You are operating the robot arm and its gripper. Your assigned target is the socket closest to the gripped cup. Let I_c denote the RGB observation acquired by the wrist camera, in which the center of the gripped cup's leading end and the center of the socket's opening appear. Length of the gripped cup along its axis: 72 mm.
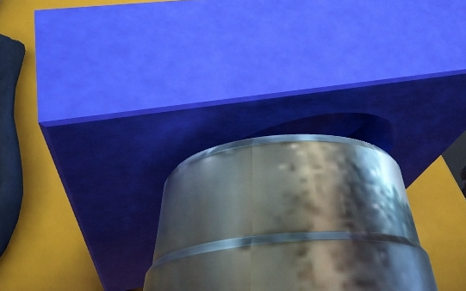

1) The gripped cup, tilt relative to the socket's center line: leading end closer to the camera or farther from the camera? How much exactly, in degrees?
1.1 degrees closer
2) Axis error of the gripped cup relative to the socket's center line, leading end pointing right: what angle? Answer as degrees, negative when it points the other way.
11.0
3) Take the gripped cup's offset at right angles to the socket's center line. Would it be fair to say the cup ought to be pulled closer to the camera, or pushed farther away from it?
pushed
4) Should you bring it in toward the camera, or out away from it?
Out away from it
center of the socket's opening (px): [295, 167]
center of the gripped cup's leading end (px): [282, 176]
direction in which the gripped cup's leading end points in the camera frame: [-0.06, -0.88, 0.46]
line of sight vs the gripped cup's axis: 72.0 degrees
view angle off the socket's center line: 69.9 degrees
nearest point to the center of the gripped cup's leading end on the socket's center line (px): [302, 195]
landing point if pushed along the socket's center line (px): [273, 146]
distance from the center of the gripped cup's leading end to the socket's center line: 16.6 mm
